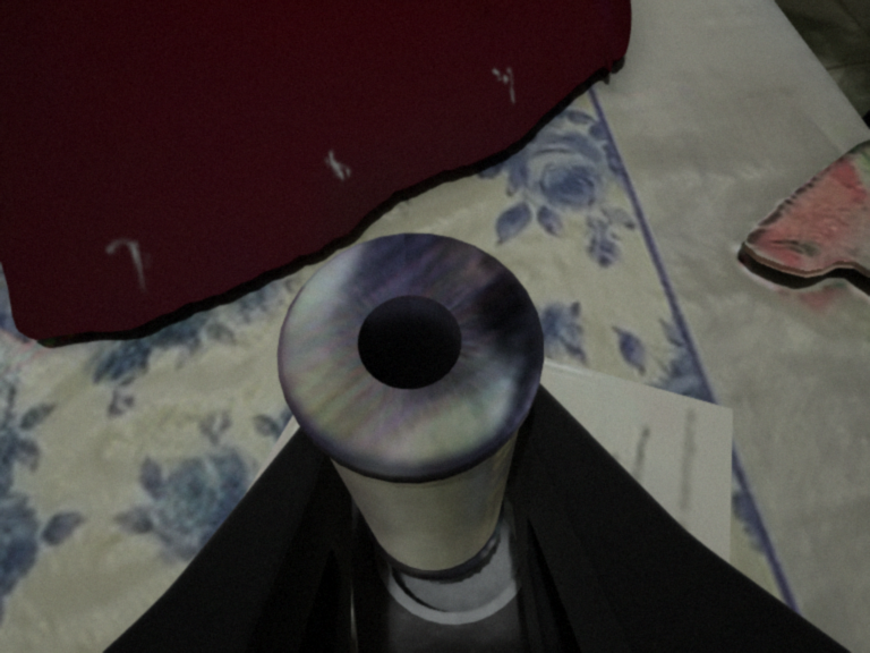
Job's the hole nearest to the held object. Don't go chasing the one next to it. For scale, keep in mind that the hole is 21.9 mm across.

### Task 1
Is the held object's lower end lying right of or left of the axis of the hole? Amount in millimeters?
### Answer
Left, 2.3 mm
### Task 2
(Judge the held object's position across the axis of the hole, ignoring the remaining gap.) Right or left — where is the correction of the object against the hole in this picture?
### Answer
Right
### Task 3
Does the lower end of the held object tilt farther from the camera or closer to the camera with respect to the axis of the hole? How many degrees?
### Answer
Farther, 6°
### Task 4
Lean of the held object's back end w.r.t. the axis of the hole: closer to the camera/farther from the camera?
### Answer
Closer
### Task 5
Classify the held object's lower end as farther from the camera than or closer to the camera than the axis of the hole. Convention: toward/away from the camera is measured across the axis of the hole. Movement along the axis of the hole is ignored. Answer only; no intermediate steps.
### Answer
Farther
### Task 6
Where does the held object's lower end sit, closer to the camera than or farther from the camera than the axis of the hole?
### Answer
Farther
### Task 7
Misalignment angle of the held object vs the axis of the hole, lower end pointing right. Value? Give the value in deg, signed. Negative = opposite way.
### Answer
0
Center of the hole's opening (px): (453, 538)
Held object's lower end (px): (434, 509)
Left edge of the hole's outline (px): (383, 548)
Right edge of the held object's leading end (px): (502, 499)
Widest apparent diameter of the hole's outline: 140 px
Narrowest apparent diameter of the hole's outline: 138 px
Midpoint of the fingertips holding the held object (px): (425, 434)
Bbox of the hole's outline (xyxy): [384, 472, 522, 612]
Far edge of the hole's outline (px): (443, 473)
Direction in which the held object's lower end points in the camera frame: [0.03, 0.45, 0.89]
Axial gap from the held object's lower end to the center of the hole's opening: 7.8 mm
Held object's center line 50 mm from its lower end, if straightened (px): (406, 336)
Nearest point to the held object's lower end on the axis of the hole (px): (451, 524)
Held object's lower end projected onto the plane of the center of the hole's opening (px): (436, 524)
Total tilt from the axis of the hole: 6°
